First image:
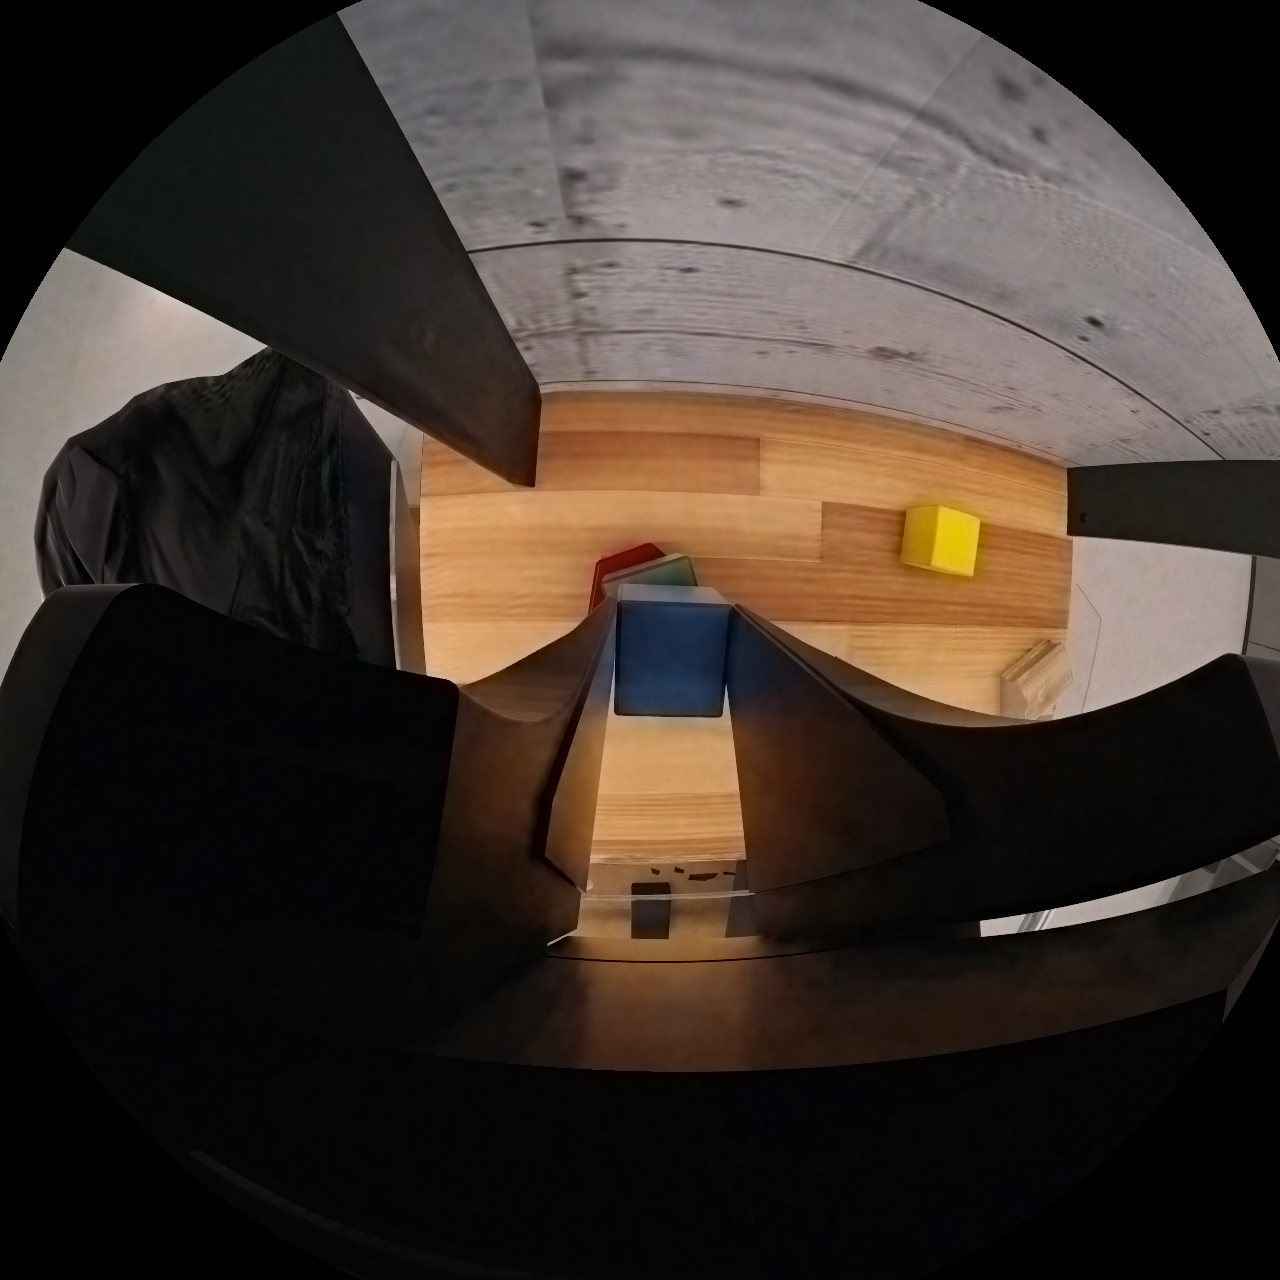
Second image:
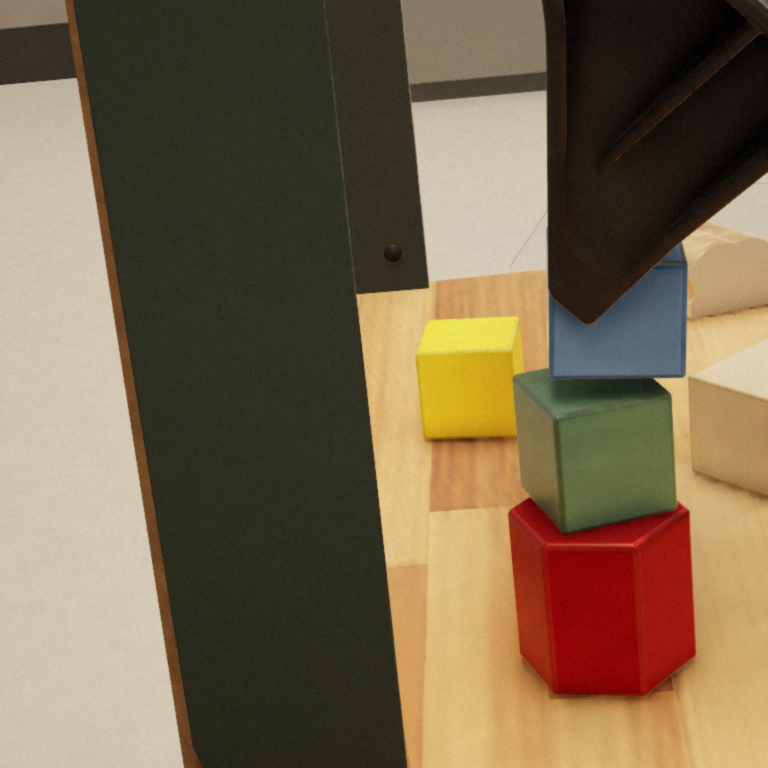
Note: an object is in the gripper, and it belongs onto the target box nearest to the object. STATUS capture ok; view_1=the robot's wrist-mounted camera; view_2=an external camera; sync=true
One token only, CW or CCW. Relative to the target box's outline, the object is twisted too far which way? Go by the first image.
CW
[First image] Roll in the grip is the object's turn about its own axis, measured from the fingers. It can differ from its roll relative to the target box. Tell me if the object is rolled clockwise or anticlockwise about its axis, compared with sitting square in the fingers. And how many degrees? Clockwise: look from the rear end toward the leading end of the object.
anticlockwise, 1°
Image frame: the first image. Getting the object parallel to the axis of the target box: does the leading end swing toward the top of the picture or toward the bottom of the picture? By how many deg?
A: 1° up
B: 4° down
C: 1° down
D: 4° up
B
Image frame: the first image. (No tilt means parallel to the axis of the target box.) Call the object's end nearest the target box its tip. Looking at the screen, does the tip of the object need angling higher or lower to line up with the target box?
Lower
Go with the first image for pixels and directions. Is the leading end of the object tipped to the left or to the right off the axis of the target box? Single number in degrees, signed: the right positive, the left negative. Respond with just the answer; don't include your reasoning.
1
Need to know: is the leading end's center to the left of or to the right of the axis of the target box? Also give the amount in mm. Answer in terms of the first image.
right, 2 mm
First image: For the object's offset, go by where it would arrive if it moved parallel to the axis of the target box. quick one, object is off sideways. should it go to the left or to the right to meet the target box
to the left
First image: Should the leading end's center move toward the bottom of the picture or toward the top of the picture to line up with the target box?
up
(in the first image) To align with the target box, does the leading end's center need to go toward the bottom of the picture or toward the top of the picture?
up
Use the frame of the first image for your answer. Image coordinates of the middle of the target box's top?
(657, 612)
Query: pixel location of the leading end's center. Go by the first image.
(664, 634)
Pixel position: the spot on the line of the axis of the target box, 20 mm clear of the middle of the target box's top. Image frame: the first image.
(663, 623)
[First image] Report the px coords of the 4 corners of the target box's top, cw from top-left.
(598, 581), (689, 554), (714, 641), (626, 668)
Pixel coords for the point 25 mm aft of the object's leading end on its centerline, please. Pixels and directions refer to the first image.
(671, 660)
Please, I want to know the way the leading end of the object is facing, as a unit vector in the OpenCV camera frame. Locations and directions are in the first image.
[-0.02, -0.27, 0.96]
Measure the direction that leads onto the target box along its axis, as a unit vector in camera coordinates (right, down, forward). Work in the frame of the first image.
[-0.03, -0.21, 0.98]
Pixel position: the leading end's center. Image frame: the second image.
(614, 356)
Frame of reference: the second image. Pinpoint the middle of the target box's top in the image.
(590, 382)
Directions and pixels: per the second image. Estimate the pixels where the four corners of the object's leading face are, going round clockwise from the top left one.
(546, 333), (676, 332), (686, 379), (549, 381)
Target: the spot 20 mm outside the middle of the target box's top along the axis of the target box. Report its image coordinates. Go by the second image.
(584, 301)
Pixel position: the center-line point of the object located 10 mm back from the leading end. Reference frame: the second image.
(614, 315)
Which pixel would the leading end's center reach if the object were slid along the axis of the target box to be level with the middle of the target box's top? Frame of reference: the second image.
(615, 377)
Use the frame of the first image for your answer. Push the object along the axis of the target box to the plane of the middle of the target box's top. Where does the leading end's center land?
(663, 631)
